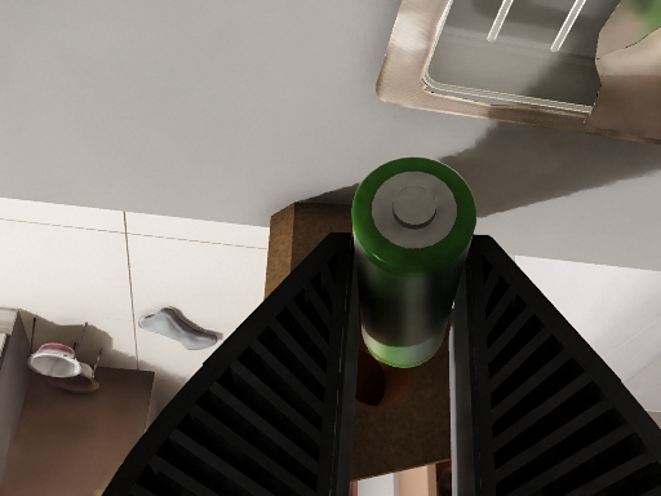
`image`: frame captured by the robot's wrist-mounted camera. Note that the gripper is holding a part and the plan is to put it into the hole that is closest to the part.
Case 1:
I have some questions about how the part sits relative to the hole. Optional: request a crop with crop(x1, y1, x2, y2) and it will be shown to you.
crop(310, 180, 600, 470)
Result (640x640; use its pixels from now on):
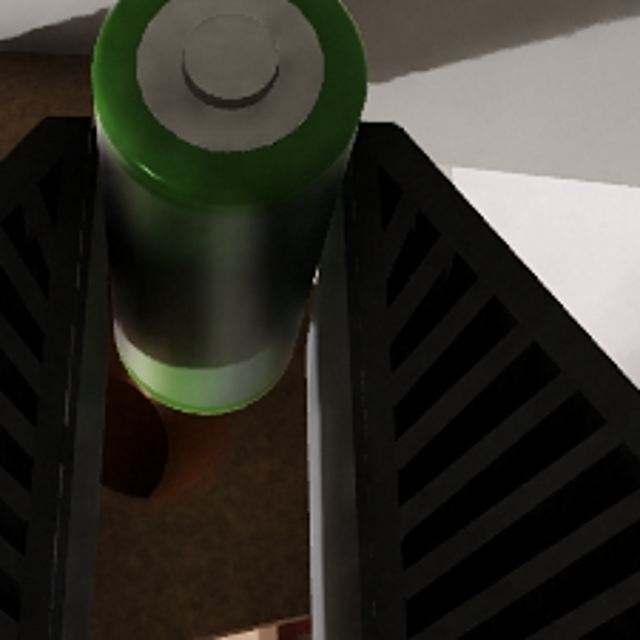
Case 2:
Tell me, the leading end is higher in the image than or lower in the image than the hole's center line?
Higher
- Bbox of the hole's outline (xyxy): [63, 329, 227, 497]
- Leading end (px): (204, 327)
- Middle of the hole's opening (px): (146, 412)
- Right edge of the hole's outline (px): (228, 413)
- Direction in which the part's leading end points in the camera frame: [0.06, 0.37, 0.93]
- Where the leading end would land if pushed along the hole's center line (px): (150, 372)
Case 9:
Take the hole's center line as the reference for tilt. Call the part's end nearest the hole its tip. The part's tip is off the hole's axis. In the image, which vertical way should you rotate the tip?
Up
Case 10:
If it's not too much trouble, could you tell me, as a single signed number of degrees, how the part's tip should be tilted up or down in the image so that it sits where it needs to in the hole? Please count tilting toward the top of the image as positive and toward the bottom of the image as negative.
+6.0°
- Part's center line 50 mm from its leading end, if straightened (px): (412, 157)
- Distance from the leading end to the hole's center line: 4 mm
